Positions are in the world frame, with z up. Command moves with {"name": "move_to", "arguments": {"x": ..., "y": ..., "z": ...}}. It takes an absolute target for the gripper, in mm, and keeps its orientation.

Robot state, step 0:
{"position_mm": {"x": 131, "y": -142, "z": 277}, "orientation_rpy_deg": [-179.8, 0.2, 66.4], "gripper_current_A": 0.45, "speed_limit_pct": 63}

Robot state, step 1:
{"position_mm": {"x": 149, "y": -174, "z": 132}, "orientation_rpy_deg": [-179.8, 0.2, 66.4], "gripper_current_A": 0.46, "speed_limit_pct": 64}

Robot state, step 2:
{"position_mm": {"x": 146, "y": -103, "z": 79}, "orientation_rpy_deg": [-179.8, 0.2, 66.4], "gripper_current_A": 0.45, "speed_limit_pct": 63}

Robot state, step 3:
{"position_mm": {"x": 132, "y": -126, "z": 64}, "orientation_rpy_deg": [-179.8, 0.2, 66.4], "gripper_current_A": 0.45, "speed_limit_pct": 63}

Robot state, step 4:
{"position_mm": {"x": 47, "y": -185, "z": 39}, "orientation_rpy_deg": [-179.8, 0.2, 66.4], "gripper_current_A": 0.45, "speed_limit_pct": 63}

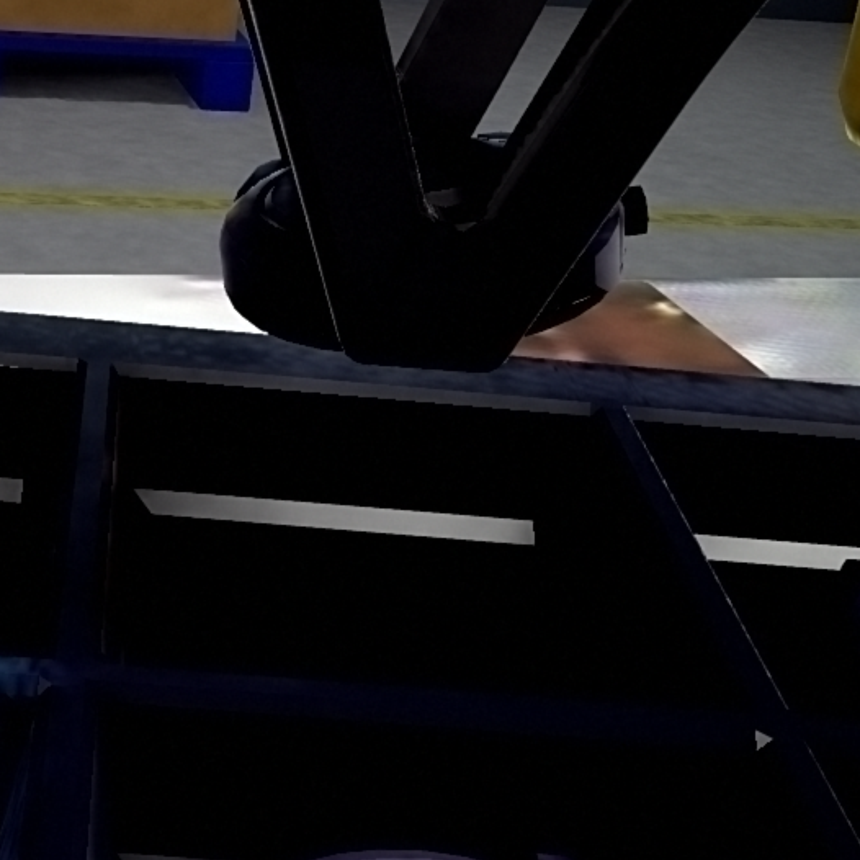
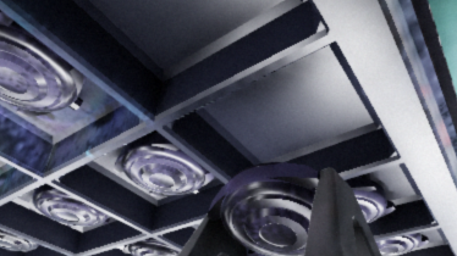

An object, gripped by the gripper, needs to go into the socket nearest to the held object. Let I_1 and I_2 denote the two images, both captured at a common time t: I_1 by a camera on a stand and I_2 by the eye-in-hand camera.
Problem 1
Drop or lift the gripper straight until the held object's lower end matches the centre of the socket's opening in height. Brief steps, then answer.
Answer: Now at {"x": 47, "y": -185, "z": 39}
Move by {"x": 0, "y": 0, "z": -26}
x: 47 + 0 = 47
y: -185 + 0 = -185
z: 39 - 26 = 13
Answer: {"name": "move_to", "arguments": {"x": 47, "y": -185, "z": 13}}

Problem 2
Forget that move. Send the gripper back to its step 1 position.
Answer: {"name": "move_to", "arguments": {"x": 149, "y": -174, "z": 132}}

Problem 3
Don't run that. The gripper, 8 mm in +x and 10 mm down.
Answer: {"name": "move_to", "arguments": {"x": 55, "y": -185, "z": 29}}
